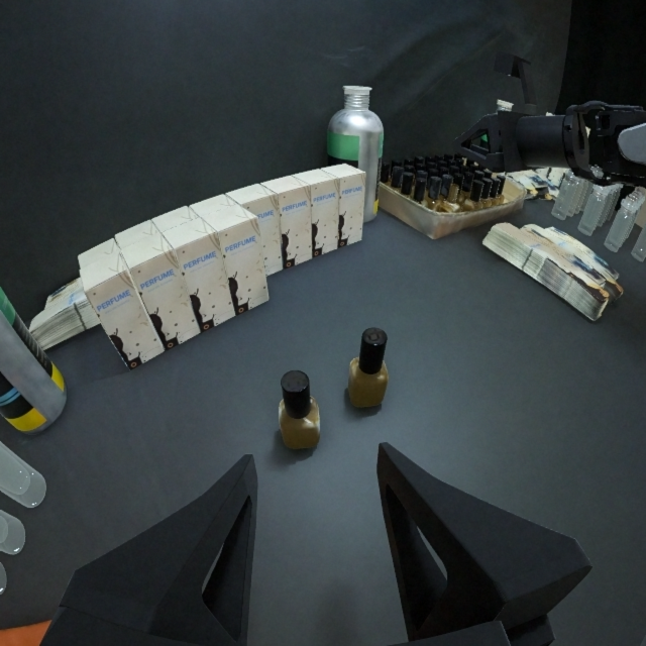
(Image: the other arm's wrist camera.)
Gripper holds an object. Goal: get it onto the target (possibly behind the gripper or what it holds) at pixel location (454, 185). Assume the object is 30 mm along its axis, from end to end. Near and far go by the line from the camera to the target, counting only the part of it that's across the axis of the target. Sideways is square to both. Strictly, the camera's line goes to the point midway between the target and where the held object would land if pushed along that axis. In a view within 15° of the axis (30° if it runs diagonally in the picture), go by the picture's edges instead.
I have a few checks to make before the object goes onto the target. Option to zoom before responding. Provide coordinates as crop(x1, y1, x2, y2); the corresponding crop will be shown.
crop(410, 100, 520, 210)
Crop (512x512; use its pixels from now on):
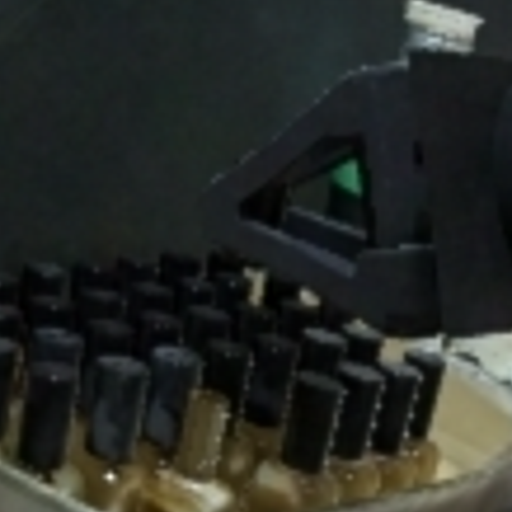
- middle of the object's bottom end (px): (246, 263)
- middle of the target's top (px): (209, 397)
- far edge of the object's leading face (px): (247, 256)
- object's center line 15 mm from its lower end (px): (255, 213)
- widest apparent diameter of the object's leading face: 57 px
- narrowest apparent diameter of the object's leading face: 13 px
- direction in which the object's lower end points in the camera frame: [0.00, 0.69, 0.72]
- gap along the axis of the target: 43.7 mm
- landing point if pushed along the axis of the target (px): (219, 403)
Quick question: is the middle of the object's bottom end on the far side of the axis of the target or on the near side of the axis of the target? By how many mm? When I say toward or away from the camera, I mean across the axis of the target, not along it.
Hard to tell from this view: somewhere between 9.0 mm to the near side and 11.0 mm to the far side. A closer look or another angle would help.
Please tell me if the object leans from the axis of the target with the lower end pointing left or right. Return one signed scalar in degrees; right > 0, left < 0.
-1
